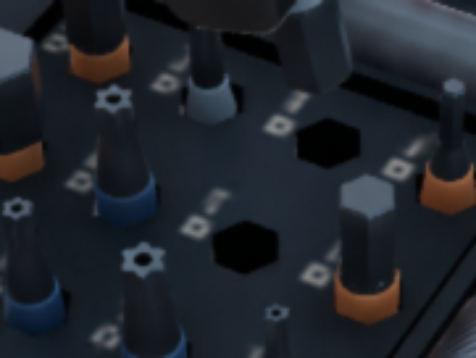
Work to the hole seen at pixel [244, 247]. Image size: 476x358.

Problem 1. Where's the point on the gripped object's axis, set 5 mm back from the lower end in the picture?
x=309, y=33
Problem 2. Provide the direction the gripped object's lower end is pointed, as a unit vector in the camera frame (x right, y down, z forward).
[0.26, 0.61, 0.75]
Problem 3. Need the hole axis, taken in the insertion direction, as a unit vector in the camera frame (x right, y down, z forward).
[0.07, 0.57, 0.82]
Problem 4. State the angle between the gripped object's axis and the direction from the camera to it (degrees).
54°
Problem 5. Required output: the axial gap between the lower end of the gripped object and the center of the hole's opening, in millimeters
22 mm
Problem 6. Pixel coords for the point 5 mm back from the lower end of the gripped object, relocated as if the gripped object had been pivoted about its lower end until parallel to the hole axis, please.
x=320, y=34
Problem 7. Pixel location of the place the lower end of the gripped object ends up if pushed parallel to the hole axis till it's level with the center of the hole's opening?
x=324, y=234
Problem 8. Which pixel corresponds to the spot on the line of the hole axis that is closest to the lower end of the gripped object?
x=234, y=89
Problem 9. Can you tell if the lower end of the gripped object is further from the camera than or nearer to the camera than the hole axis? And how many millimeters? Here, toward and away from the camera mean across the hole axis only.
Further, 1 mm
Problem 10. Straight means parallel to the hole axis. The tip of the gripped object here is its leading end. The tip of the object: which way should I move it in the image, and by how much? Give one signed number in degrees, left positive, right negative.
11°
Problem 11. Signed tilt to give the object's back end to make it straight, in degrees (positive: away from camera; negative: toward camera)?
-4°
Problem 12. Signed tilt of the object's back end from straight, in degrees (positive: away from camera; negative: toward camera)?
+4°
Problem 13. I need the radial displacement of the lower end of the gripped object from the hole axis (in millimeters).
9 mm
